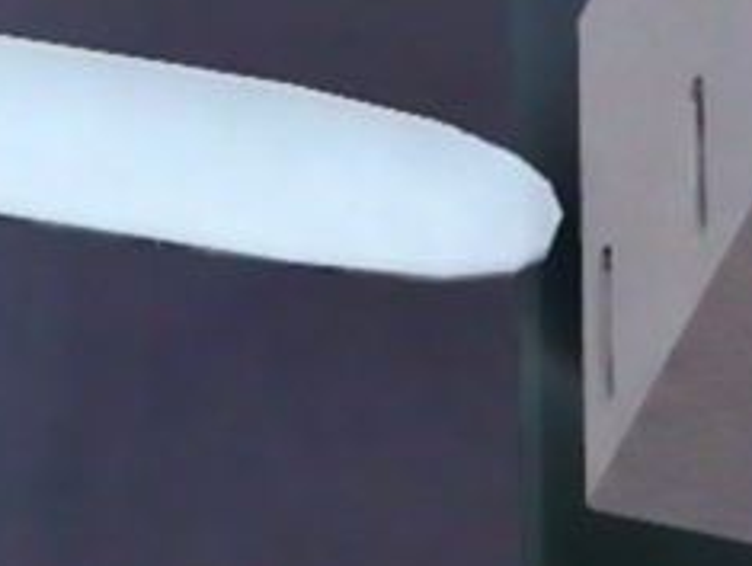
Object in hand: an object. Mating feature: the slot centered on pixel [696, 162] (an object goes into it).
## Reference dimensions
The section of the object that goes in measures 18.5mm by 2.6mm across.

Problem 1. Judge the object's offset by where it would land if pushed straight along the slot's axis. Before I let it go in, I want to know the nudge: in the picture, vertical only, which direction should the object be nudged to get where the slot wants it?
Up

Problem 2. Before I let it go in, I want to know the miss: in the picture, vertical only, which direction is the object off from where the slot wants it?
Down

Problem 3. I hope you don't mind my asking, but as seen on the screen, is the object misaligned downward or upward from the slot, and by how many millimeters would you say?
Downward, 7.8 mm

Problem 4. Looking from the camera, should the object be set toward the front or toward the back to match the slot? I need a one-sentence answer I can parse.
It should be set toward the back.

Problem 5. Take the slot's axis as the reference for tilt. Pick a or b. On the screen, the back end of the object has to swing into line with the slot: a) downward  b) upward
b

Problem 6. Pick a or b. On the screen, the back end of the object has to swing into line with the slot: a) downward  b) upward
b

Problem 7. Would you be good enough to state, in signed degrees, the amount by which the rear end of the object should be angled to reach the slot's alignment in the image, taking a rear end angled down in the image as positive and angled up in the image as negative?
-3°

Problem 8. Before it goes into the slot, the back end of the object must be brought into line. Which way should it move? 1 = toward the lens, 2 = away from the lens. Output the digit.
1

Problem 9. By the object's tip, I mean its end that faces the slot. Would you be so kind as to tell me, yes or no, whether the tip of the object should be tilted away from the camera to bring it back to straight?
Yes

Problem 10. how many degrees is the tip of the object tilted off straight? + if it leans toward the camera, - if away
+3°
